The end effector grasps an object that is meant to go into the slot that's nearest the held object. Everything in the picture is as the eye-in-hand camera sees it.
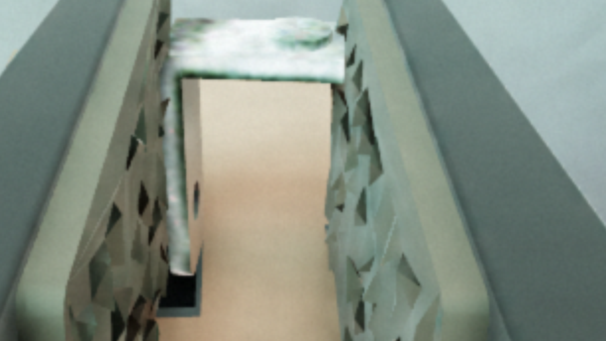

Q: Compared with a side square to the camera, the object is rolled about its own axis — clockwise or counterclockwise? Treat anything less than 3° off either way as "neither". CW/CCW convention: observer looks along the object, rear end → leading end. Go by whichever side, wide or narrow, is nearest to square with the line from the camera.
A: Clockwise
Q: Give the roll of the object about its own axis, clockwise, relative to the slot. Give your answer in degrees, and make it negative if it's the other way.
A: 7
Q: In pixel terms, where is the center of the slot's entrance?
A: [172, 269]
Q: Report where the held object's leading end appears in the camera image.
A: [188, 256]
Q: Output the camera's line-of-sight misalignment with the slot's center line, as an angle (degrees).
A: 54
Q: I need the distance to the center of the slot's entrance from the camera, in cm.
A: 8.7 cm
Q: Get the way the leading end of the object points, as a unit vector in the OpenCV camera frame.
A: [-0.01, 0.88, 0.48]
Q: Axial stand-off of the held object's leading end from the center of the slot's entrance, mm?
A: 1.4 mm
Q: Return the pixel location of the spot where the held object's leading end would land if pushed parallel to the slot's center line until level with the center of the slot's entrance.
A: [189, 268]
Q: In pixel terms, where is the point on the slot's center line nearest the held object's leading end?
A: [172, 257]
